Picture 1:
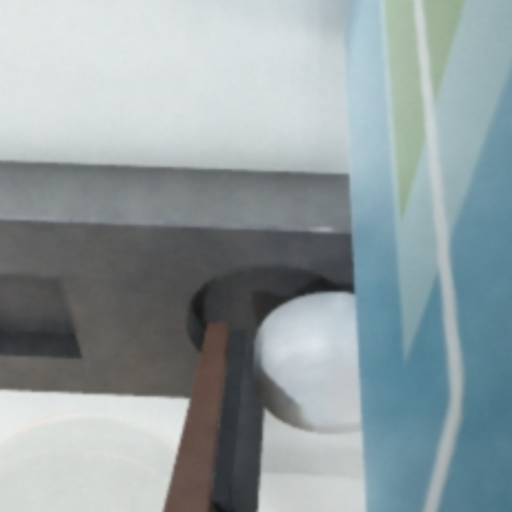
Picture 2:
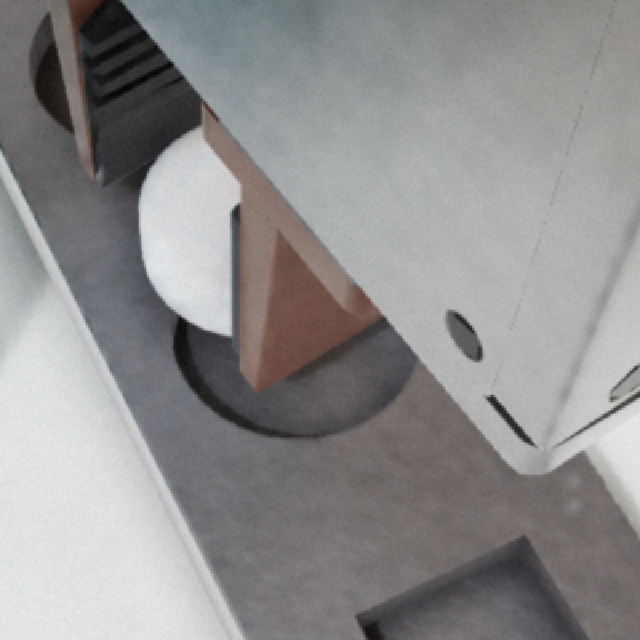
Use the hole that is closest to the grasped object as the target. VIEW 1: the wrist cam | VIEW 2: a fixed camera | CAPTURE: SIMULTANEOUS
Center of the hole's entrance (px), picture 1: (272, 328)
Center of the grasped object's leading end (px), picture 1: (332, 345)
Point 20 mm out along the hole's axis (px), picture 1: (268, 406)
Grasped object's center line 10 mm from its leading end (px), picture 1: (332, 384)
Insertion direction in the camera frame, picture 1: [0.04, -0.74, 0.67]
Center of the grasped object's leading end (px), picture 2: (250, 244)
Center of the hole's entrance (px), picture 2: (295, 323)
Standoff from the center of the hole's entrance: 5 mm
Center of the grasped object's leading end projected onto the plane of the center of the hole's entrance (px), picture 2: (250, 261)
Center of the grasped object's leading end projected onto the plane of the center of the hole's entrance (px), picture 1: (332, 326)
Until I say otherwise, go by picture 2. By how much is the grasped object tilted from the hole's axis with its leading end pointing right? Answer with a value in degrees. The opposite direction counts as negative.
0
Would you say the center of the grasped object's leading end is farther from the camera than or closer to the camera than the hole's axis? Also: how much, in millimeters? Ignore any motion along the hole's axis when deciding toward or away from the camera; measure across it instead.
Farther, 11 mm
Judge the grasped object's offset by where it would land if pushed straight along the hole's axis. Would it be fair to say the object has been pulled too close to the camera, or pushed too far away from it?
pushed
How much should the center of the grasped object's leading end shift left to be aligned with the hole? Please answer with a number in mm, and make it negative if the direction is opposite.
-7
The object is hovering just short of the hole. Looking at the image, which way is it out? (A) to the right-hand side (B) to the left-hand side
B
